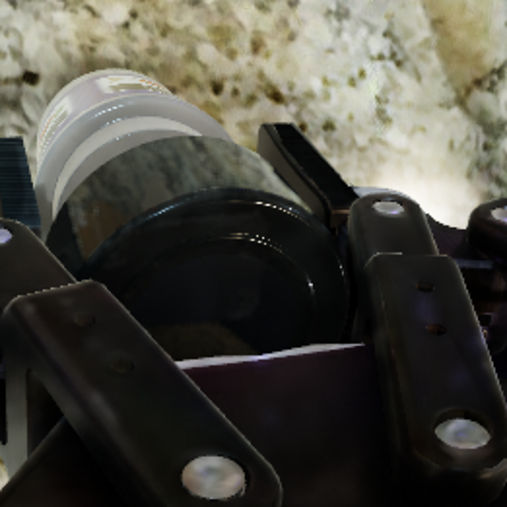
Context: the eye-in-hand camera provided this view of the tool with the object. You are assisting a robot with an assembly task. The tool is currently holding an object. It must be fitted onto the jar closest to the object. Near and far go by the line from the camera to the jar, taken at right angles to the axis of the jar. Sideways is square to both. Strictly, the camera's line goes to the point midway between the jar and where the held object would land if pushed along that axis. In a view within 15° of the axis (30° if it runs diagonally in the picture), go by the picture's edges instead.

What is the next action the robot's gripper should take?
Swing the object's rear end 14° to the near side, pivoting on its leading end. Then guide it straight on.
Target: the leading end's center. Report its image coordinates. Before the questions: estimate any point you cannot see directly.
(176, 263)
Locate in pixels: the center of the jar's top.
(155, 230)
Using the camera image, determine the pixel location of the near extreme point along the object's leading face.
(120, 152)
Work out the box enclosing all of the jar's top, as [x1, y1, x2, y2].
[53, 128, 254, 326]
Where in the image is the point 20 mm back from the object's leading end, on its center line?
(208, 327)
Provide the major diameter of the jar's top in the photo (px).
204 px
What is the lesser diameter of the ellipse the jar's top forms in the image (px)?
193 px
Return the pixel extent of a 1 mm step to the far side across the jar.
5.0
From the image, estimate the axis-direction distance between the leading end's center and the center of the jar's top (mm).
23.1 mm
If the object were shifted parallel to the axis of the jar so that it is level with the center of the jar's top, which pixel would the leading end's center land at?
(158, 228)
